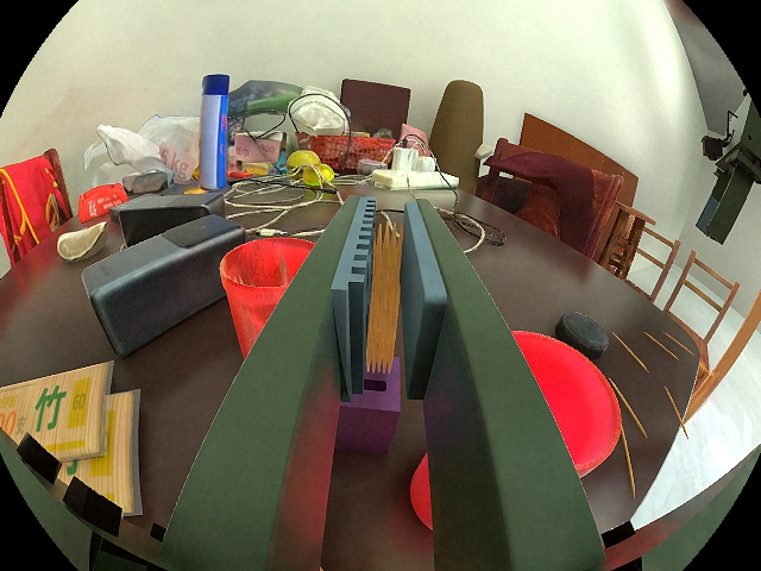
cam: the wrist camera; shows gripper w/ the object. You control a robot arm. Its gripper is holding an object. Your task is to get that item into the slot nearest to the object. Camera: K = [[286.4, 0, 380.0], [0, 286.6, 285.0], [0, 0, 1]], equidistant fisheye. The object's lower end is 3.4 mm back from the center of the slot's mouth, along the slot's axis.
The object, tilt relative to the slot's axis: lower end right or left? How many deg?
right, 4°

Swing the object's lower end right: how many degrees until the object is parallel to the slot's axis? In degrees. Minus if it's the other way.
-4

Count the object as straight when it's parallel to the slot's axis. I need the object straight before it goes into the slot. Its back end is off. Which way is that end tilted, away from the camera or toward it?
Toward the camera.

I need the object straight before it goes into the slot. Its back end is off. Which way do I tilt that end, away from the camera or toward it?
Away from the camera.

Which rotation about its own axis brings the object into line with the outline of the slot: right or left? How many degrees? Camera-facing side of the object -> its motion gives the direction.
left, 1°

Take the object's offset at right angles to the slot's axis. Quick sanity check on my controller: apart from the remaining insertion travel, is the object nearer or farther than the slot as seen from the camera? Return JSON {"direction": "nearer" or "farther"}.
{"direction": "farther"}
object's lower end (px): [378, 372]
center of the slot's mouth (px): [372, 385]
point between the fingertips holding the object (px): [386, 238]
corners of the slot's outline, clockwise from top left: [358, 378], [386, 381], [386, 392], [356, 388]
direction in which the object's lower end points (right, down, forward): [-0.05, 0.84, 0.54]
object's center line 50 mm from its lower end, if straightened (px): [398, 257]
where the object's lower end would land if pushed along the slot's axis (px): [377, 377]
